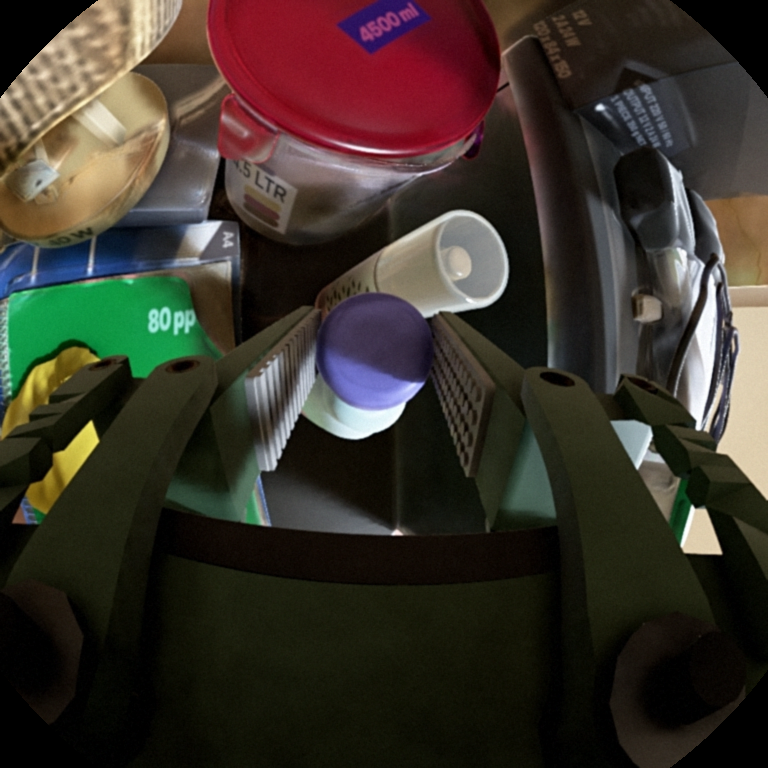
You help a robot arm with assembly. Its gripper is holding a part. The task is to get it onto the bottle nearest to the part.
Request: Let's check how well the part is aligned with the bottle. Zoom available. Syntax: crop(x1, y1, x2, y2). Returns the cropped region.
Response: crop(240, 240, 500, 500)
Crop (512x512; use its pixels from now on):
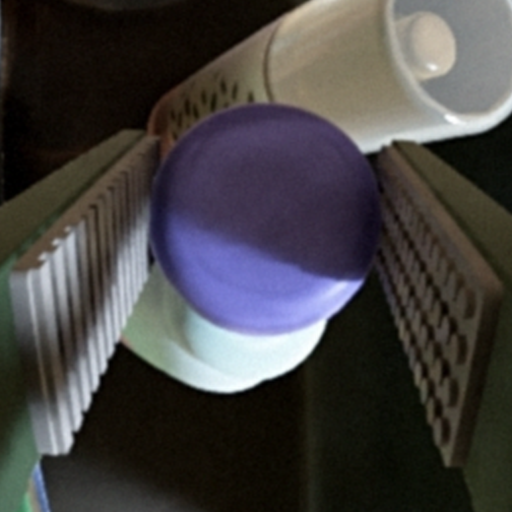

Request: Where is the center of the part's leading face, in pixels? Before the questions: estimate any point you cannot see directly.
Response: (264, 229)

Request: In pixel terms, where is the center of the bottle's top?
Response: (258, 299)

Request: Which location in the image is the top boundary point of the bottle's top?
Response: (269, 217)

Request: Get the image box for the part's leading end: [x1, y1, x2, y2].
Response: [157, 130, 371, 337]

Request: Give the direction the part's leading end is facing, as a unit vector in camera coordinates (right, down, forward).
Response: [-0.04, 0.18, 0.98]

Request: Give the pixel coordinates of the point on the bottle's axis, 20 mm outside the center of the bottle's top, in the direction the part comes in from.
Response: (299, 309)

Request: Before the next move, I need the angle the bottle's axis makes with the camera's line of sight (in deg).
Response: 25°

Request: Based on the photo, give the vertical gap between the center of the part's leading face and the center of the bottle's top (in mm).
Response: 21 mm

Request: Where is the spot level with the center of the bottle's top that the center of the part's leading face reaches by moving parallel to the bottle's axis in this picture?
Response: (225, 229)

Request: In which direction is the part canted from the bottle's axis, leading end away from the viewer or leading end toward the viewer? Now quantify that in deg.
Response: away, 26°

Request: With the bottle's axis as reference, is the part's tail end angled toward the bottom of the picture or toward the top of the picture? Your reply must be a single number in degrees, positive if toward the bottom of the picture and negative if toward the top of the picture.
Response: -12

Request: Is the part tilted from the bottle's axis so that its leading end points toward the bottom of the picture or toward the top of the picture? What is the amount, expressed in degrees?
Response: down, 12°

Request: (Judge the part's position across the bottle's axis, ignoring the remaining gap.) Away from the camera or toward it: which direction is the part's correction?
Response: Away from the camera.

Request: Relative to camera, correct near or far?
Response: Far
